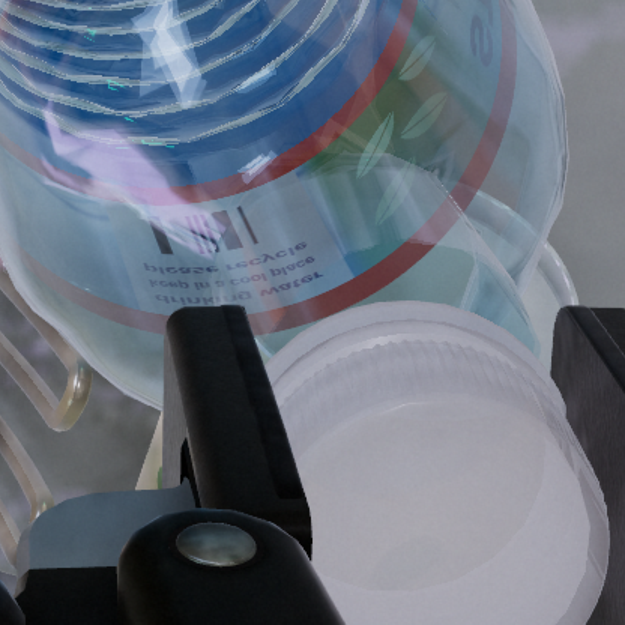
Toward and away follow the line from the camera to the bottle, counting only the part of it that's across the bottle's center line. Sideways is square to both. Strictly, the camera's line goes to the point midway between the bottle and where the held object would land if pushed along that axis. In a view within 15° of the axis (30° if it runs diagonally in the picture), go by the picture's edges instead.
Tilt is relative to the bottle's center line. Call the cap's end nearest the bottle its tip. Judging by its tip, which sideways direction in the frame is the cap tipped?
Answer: Right
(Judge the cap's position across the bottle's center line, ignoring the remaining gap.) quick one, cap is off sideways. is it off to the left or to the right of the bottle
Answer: to the left
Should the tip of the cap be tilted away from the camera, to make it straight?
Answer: No
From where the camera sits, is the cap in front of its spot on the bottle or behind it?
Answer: behind
